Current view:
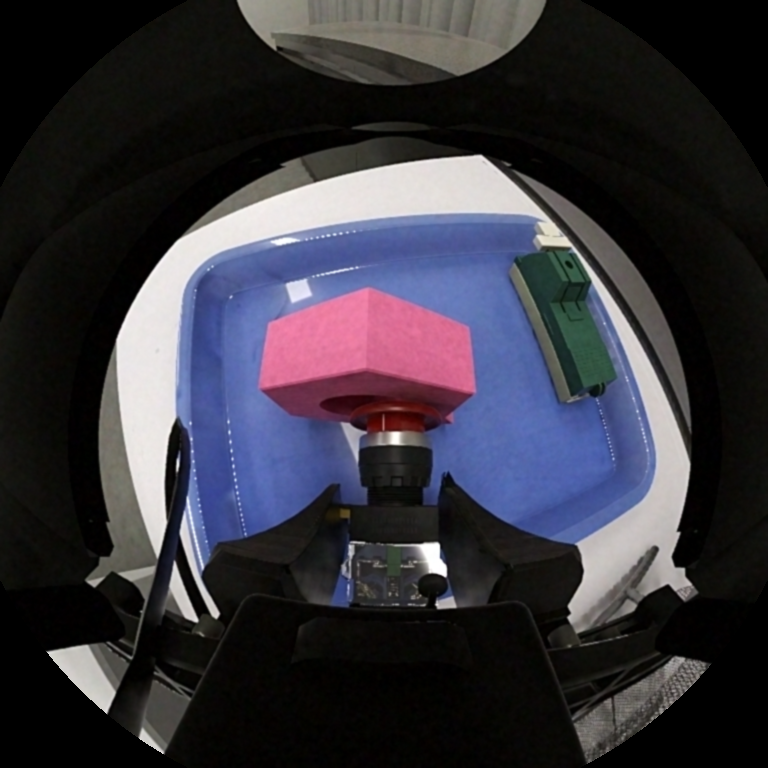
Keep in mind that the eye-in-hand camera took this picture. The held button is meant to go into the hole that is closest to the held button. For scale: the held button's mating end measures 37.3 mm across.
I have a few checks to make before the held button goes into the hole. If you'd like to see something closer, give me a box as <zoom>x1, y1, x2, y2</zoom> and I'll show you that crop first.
<zoom>150, 350, 490, 690</zoom>
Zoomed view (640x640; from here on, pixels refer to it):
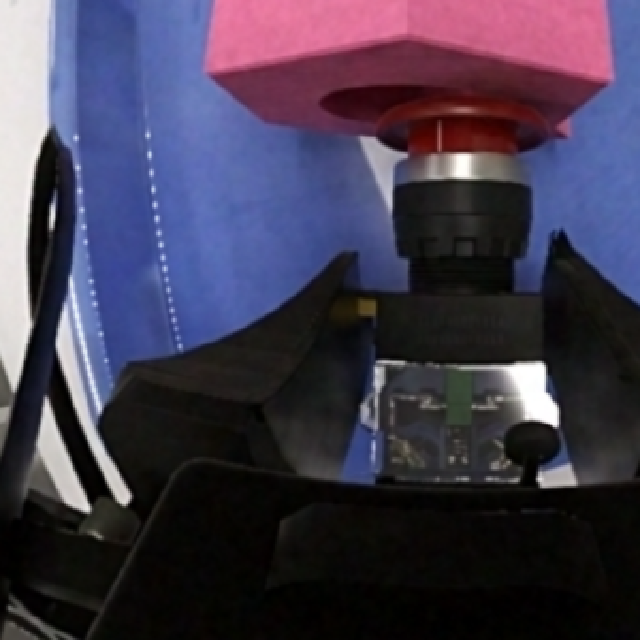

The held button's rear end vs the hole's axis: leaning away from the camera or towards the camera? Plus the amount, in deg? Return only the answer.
5° towards

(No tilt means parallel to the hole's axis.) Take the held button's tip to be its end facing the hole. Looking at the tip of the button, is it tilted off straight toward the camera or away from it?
Away

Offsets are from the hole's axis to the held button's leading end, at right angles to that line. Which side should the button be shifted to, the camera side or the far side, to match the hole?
The far side, 2.9 mm.

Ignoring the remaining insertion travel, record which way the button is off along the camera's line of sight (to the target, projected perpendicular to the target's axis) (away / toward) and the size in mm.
Toward, 2.9 mm
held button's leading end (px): [462, 112]
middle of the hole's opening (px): [408, 108]
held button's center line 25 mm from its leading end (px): [462, 227]
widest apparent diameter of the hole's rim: 179 px
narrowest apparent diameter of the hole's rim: 42 px
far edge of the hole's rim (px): [412, 126]
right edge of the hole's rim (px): [498, 108]
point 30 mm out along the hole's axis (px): [406, 244]
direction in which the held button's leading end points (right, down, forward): [0.02, -0.92, 0.39]
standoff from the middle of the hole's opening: 1.5 mm
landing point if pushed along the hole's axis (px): [462, 105]
